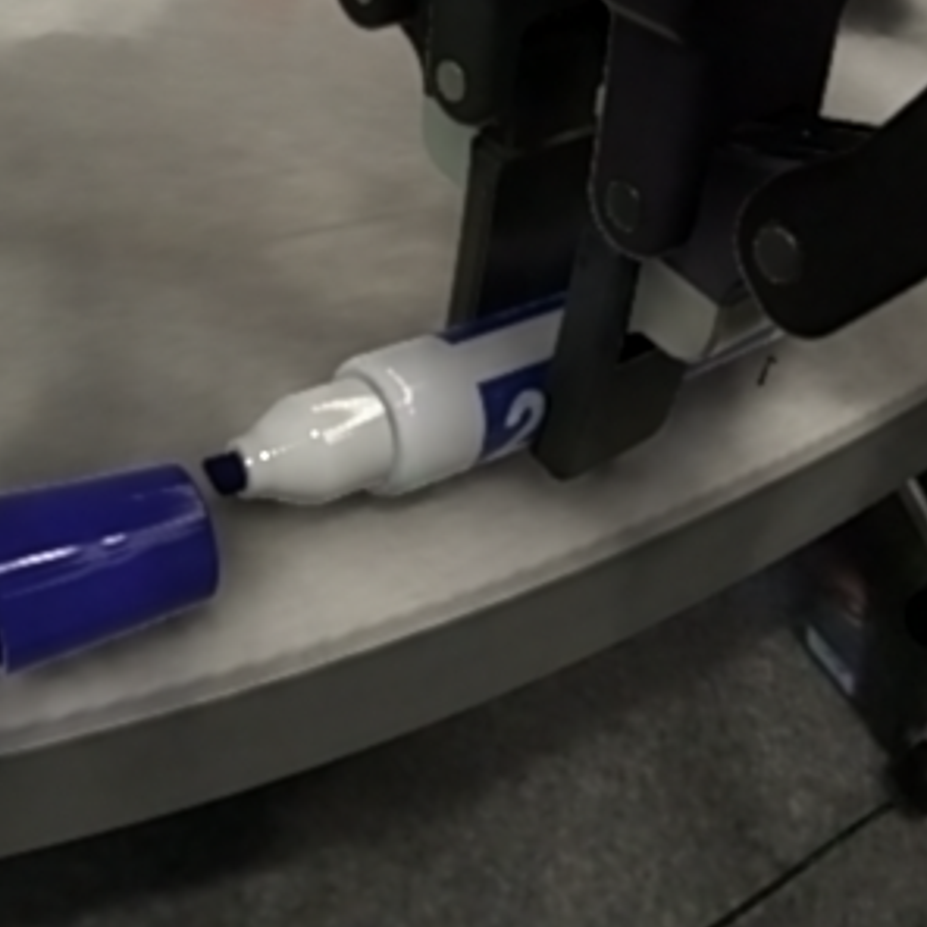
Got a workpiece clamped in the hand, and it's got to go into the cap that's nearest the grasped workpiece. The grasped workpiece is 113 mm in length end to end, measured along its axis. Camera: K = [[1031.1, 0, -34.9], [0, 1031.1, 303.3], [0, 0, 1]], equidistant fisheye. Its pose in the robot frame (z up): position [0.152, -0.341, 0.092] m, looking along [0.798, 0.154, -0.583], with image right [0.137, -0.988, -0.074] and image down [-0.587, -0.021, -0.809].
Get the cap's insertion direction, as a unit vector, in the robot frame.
[-0.39, 0.92, 0.00]
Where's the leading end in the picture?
[202, 477]
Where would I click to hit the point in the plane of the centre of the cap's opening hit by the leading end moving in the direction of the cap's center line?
[164, 488]
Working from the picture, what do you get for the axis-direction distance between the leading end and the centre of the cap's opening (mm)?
5 mm
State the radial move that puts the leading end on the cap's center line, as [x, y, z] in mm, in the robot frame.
[-6.0, -2.6, -0.3]
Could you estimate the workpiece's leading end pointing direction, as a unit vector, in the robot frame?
[-0.40, 0.92, -0.01]
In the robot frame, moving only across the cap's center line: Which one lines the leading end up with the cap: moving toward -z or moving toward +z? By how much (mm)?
0 mm
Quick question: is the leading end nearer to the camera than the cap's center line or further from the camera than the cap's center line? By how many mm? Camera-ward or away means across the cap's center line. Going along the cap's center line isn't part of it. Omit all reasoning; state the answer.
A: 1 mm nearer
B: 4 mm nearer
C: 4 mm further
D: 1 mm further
C
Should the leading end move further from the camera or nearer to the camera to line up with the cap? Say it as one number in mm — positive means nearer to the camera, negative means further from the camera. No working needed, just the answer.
4
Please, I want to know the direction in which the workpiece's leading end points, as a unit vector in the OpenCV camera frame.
[-0.96, 0.22, -0.17]
